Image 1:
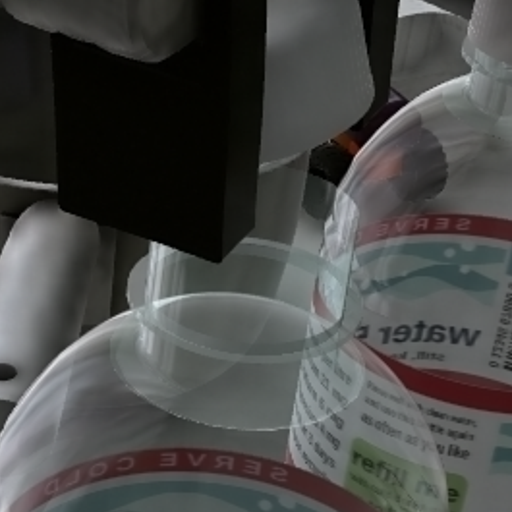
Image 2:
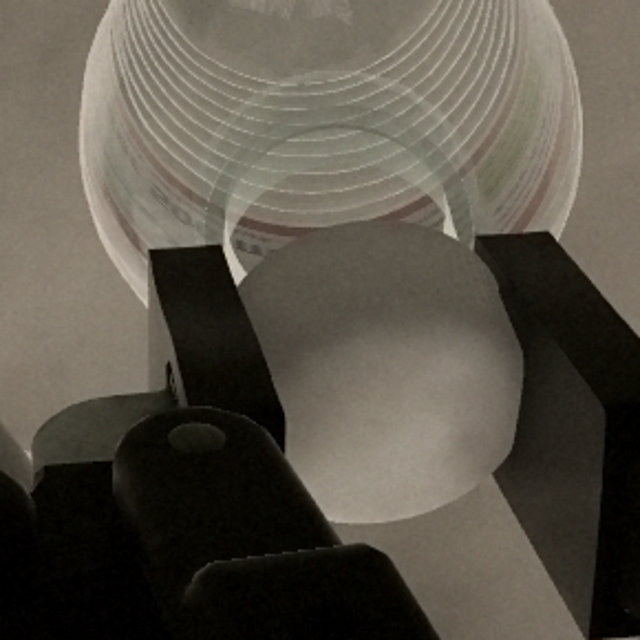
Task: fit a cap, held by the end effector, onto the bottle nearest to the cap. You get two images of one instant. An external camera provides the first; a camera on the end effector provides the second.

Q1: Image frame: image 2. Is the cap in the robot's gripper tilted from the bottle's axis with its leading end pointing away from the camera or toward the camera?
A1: toward
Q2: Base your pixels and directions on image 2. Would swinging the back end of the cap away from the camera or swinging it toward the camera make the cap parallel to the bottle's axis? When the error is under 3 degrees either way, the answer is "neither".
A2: toward
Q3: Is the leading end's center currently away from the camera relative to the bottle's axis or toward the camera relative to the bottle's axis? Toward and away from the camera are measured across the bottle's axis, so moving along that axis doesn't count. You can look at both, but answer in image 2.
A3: away
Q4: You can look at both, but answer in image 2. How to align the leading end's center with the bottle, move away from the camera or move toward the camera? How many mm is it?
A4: toward, 2.0 mm
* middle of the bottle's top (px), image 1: [245, 290]
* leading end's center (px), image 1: [250, 112]
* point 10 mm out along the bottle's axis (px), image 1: [255, 215]
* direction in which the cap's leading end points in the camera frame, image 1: [0.23, 0.80, 0.56]
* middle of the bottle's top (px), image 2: [337, 236]
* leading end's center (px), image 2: [359, 340]
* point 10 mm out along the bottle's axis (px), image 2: [342, 272]
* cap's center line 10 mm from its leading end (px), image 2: [381, 410]
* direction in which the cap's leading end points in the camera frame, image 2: [-0.06, -0.55, 0.83]
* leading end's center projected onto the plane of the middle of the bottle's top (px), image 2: [346, 253]
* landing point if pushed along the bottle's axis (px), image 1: [228, 288]
